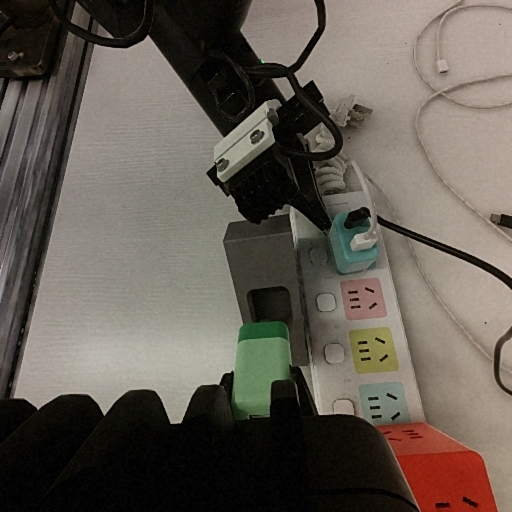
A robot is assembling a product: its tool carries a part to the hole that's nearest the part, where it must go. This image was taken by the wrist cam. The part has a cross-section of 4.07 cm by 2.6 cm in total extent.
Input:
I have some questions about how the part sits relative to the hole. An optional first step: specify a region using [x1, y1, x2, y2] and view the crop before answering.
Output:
[150, 230, 410, 490]
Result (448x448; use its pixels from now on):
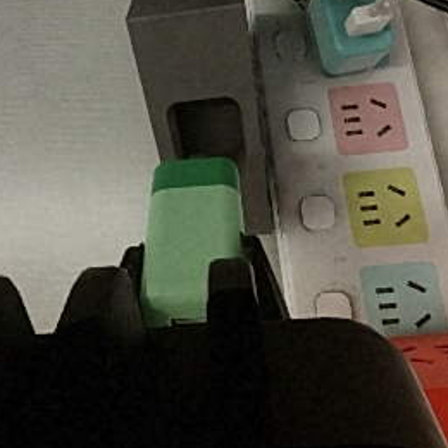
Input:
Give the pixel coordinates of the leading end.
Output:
[200, 169]
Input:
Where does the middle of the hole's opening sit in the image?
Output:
[208, 143]
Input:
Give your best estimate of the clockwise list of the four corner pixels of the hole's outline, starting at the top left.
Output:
[163, 104], [238, 95], [250, 180], [182, 187]
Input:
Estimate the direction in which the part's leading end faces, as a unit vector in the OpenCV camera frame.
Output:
[0.03, -0.48, 0.88]
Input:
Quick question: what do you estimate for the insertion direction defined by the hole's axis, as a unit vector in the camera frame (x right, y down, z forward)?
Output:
[0.04, -0.47, 0.88]
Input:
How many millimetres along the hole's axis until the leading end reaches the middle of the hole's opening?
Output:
29.2 mm
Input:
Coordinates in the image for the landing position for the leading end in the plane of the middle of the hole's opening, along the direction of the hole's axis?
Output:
[200, 119]
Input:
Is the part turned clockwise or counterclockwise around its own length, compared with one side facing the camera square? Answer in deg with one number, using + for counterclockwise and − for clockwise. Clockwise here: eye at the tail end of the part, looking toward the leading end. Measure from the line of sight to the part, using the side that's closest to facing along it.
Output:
6
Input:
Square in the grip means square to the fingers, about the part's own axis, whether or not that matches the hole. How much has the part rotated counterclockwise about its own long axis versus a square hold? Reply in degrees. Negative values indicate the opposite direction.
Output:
0
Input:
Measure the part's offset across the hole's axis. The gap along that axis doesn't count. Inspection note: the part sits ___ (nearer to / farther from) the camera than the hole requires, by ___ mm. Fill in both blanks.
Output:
Nearer to, 12.5 mm
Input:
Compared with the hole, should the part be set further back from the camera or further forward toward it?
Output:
Further back
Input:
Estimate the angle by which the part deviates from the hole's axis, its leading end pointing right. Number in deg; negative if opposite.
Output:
-1
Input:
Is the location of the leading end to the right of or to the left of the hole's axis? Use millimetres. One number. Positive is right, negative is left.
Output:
-3.3
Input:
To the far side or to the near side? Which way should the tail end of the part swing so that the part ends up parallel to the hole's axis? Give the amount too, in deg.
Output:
0 deg
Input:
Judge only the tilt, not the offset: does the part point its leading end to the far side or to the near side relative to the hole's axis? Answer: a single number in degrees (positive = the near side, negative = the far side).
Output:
0
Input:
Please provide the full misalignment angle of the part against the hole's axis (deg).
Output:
1 deg
